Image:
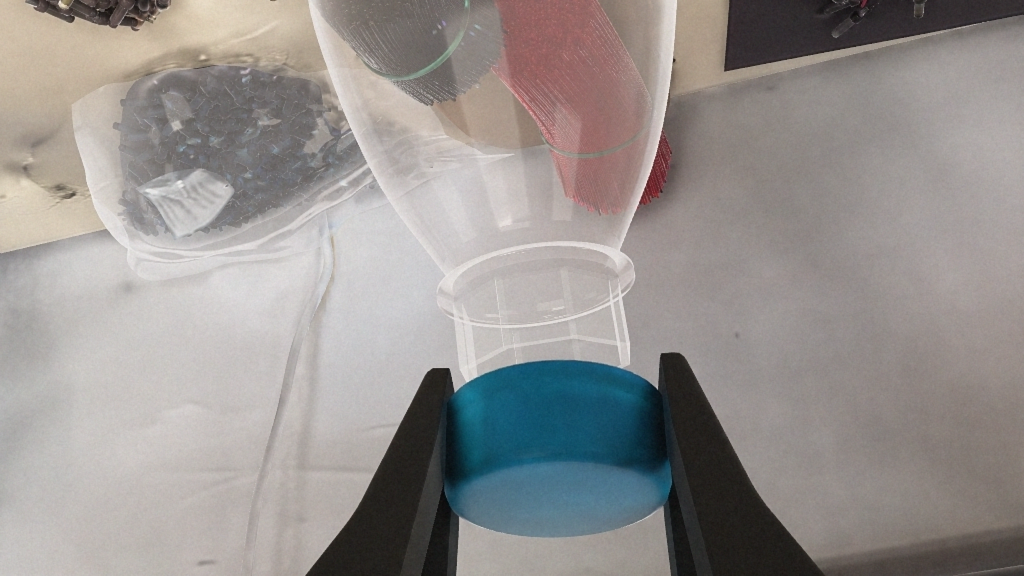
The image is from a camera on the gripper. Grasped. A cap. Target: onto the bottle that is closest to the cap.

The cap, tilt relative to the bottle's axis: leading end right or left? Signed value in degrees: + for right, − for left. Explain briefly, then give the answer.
Leading end at [554, 411]
10 mm back along its center line: [557, 474]
If it were straight, that would be at [563, 477]
The difference has a component of 6.2 px left
At about 6.92 px/mm, that's 6.2 / 6.92 = 0.9 mm
Its back end leans asin(0.9 / 10) = 5° that way, so its leading end points right
=> 5

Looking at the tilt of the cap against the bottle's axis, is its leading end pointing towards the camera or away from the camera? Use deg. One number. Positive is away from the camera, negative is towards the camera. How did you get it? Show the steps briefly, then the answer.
If it were straight, the cap would be seen about 75° from end-on
It's seen about 64° from end-on
Its back end leans 75 - 64 = 11° towards the camera, so its leading end points away from the camera
=> 11

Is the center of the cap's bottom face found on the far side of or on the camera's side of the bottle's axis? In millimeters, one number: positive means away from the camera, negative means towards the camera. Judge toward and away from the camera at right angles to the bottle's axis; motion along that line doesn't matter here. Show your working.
Leading end at [554, 411], bottle at [546, 366]
Gap along the axis ≈ 7.0 mm
Pushed straight on, it lands at [548, 367]
Its miss has a component of 0.2 px away from the camera
Scale that way ≈ 1.98 px/mm
Offset = 0.2 / 1.98 = 0.1 mm
=> 0.1

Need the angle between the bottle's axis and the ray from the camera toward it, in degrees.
73 degrees

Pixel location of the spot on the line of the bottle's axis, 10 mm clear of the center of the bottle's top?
[556, 431]

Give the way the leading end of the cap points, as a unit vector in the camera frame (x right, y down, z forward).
[-0.02, -0.84, 0.54]

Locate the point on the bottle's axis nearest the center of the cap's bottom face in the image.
[553, 411]
